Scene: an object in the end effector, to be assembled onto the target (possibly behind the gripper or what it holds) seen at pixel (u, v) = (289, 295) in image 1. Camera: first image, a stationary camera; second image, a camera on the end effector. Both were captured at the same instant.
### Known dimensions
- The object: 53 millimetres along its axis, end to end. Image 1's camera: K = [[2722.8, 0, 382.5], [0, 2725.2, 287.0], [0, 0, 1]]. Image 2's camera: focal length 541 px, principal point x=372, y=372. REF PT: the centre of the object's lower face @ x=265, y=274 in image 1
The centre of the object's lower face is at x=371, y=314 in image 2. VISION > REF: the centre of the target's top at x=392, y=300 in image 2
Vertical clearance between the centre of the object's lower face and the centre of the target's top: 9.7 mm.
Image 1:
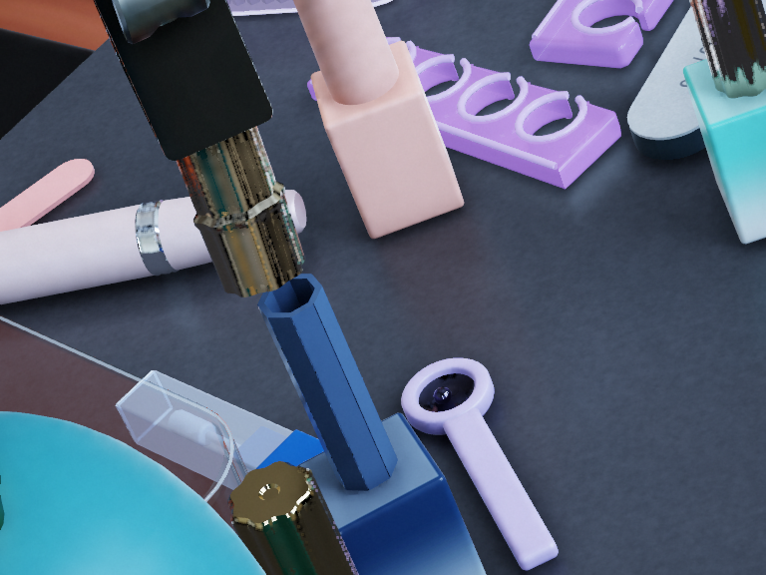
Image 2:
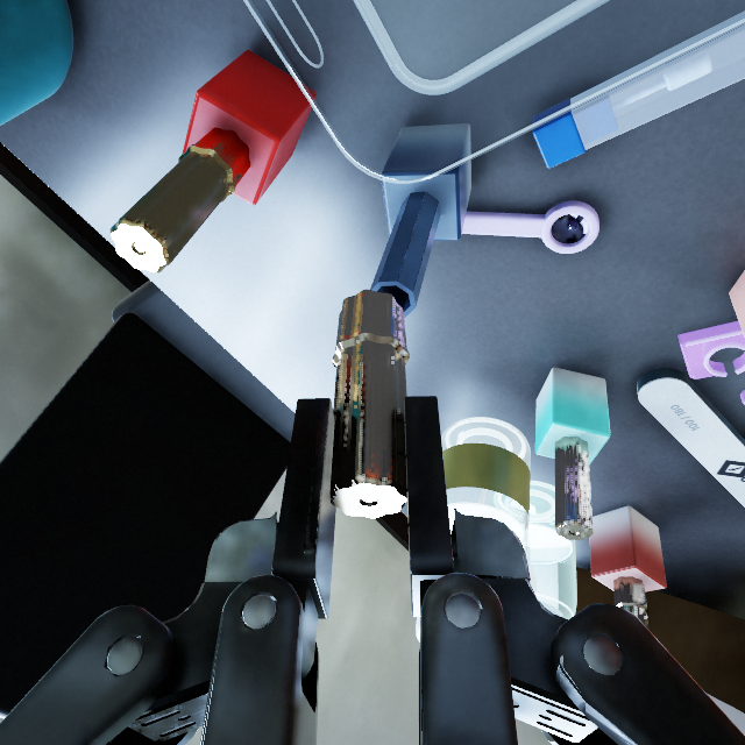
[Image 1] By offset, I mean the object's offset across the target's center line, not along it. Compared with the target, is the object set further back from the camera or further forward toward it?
Further forward

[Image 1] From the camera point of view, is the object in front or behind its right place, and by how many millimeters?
In front, 3.5 mm

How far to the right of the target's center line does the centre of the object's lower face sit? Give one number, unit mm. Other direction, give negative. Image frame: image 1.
-2.7

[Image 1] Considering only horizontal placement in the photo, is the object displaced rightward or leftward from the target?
It's displaced leftward.

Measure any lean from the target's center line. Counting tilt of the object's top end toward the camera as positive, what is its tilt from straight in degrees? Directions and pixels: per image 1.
-12°

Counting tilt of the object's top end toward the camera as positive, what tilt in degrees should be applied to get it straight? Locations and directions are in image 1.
12°
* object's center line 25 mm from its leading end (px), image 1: x=223, y=161
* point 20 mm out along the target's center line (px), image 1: x=255, y=219
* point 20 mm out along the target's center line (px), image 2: x=376, y=349
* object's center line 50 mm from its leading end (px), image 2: x=369, y=487
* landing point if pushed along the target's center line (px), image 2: x=379, y=291
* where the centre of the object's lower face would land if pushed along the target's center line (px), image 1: x=281, y=311

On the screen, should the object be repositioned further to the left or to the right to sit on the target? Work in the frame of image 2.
It should be repositioned further to the right.

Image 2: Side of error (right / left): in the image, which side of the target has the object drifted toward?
Left
